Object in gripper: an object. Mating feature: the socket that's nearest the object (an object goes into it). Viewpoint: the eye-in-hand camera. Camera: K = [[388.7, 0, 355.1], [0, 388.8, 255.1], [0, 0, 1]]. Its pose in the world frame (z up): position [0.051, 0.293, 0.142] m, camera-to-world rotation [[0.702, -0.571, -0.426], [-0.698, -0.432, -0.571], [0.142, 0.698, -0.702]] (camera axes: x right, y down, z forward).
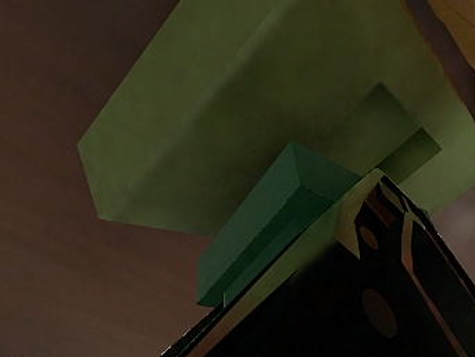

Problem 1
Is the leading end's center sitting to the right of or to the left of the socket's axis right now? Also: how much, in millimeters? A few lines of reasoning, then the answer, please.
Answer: Leading end at [314, 235], socket at [354, 176]
Gap along the axis ≈ 11.7 mm
Pushed straight in, it lands at [289, 187]
Its miss has a component of 61.3 px left
Scale that way ≈ 4.81 px/mm
Offset = 61.3 / 4.81 = 12.7 mm
=> Left, 12.7 mm

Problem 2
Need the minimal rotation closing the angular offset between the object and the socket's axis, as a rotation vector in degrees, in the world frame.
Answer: [19, 3, 2]

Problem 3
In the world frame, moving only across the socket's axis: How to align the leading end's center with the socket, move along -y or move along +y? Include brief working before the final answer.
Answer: Move right ≈ 12.7 mm, along [0.90, -0.38, -0.21]
Move to the far side ≈ 8.5 mm, along [-0.43, -0.79, -0.43]
y: 12.7 × -0.38 + 8.5 × -0.79 = -11.5 mm
=> -y

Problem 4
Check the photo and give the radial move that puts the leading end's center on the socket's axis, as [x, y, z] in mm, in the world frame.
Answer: [7.8, -11.6, -6.3]

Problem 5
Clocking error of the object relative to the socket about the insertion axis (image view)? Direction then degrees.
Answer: CCW 11 deg

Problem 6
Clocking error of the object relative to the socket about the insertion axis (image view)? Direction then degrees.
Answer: CCW 11 deg

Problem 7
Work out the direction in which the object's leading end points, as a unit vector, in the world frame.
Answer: [0.06, 0.17, -0.98]

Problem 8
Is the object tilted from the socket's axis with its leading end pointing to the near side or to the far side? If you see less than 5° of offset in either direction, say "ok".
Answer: Far side

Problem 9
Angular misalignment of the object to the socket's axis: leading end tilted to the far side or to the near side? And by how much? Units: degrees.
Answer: Far side, 15°

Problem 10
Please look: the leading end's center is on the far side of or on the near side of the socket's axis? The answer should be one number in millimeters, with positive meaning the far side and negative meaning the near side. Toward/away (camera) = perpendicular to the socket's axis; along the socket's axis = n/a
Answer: -8.5
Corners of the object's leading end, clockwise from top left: [291, 139], [428, 210], [328, 293], [196, 260]
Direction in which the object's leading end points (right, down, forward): [-0.22, -0.79, 0.57]
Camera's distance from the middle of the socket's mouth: 8.6 cm
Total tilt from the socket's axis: 19°
